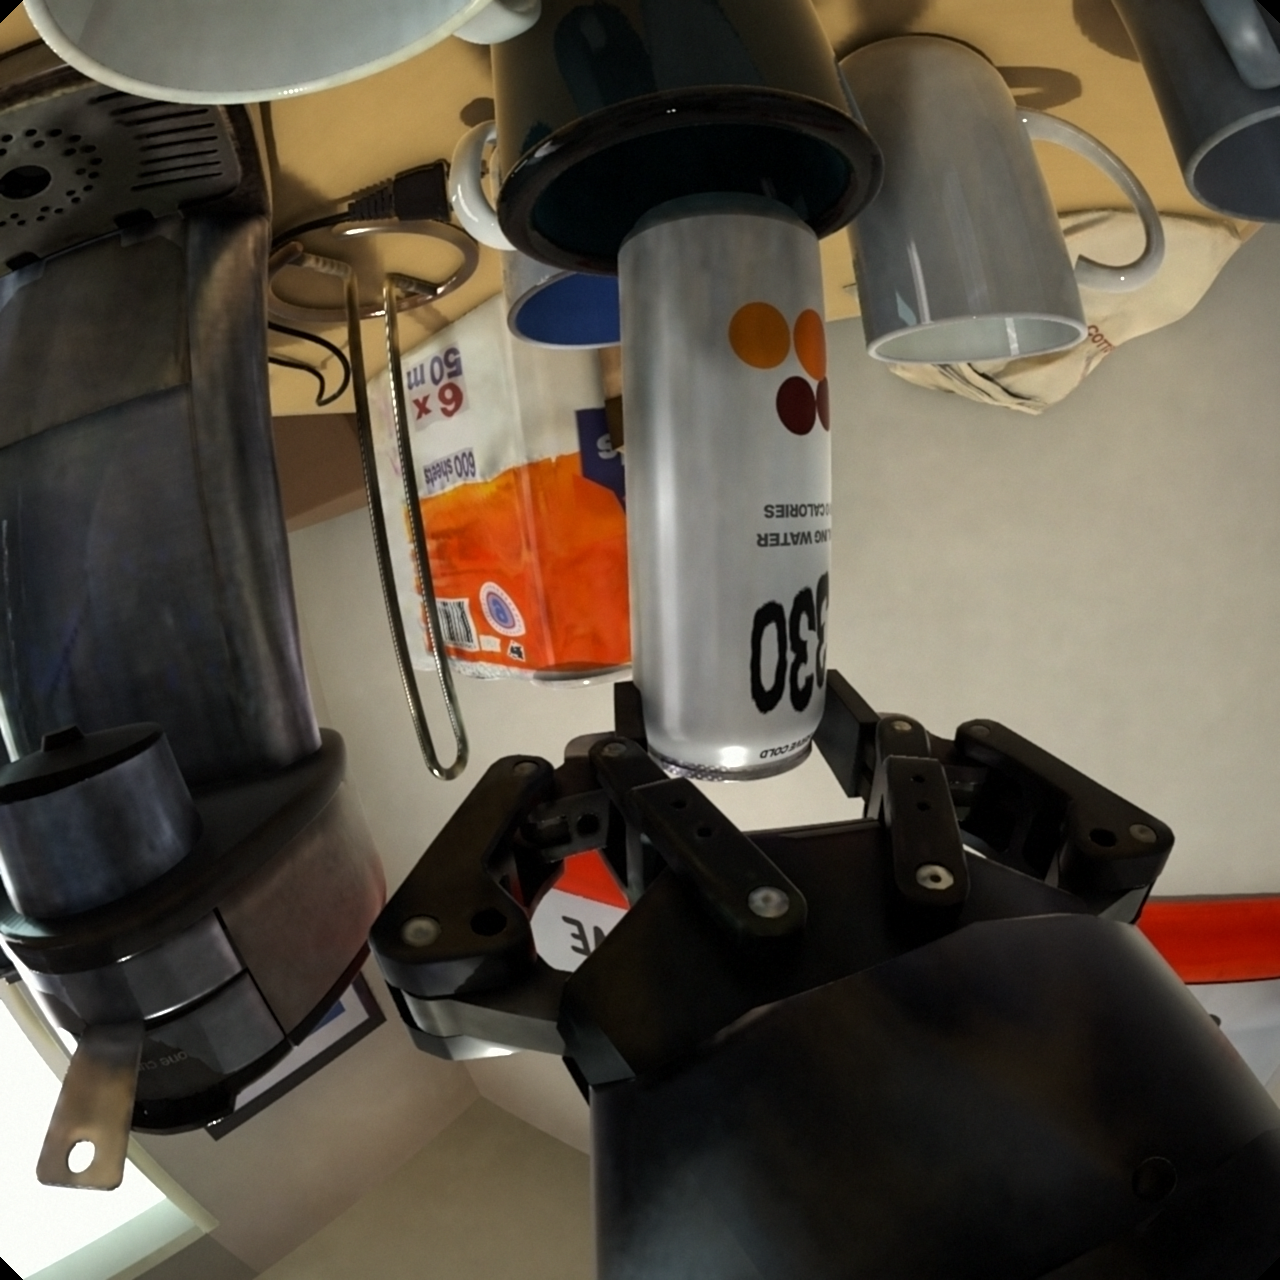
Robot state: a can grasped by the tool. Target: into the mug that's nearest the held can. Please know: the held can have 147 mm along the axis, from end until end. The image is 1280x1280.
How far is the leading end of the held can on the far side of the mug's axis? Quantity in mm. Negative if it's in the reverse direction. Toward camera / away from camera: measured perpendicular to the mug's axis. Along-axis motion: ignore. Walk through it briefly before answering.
Leading end at (717, 227), mug at (692, 209)
Gap along the axis ≈ 4.6 mm
Pushed straight in, it lands at (714, 213)
Its miss has a component of 7.4 px farther from the camera
Scale that way ≈ 1.53 px/mm
Offset = 7.4 / 1.53 = 4.8 mm
Answer: +4.8

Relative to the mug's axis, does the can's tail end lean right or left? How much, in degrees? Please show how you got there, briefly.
Leading end at (717, 227)
50 mm back along its center line: (728, 398)
If it were straight, that would be at (747, 396)
The difference has a component of 19.0 px left
At about 3.8 px/mm, that's 19.0 / 3.8 = 5.0 mm
Its tail end leans asin(5.0 / 50) = 6° that way, so its leading end points right
Answer: 6 degrees left

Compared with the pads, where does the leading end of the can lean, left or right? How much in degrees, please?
1 degree left

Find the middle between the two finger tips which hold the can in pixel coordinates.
(725, 704)

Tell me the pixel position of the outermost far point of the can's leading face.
(721, 256)

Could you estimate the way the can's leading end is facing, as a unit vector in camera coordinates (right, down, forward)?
[-0.05, -0.97, -0.23]

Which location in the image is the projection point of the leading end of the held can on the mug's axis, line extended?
(695, 223)
